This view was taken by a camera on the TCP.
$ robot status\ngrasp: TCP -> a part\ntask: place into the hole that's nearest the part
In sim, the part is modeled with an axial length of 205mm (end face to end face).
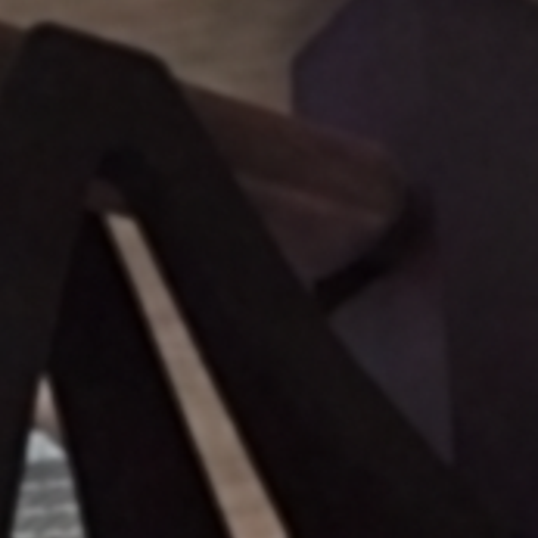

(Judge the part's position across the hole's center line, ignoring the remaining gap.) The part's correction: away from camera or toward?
Away from the camera.
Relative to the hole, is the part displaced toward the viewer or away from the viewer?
Toward the viewer
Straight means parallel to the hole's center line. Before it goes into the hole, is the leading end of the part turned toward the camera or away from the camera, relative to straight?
away
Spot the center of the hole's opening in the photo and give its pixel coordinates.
(357, 252)
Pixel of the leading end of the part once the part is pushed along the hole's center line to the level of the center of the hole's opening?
(384, 225)
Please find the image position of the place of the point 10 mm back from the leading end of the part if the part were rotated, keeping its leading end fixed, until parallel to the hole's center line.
(299, 188)
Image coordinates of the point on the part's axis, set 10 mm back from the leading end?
(299, 196)
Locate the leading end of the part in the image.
(372, 219)
